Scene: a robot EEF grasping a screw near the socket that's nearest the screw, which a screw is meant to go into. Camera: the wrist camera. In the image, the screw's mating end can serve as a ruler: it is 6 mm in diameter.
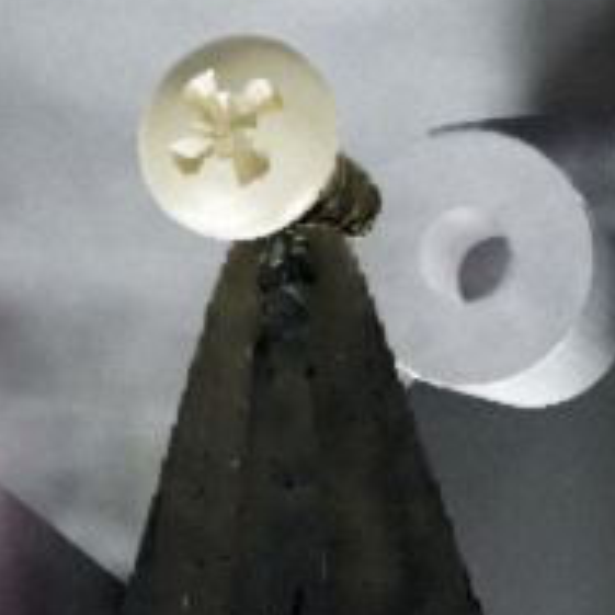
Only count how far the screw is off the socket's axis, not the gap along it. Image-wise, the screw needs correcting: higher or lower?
Lower
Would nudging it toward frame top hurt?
Yes
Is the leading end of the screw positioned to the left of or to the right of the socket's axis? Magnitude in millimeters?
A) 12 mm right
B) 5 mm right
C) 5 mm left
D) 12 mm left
C
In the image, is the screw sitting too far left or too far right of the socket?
Left
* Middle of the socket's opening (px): (465, 254)
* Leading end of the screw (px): (341, 204)
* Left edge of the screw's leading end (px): (302, 205)
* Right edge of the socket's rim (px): (512, 252)
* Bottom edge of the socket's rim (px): (467, 302)
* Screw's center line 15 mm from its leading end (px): (285, 167)
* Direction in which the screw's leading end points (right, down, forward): [0.25, 0.32, 0.91]
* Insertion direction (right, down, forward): [0.27, 0.33, 0.91]
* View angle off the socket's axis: 13.3°
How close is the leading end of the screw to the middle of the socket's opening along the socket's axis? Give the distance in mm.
Hard to tell when looking along the axis: probably 20 to 34 mm. A side view would help.
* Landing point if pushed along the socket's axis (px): (409, 246)
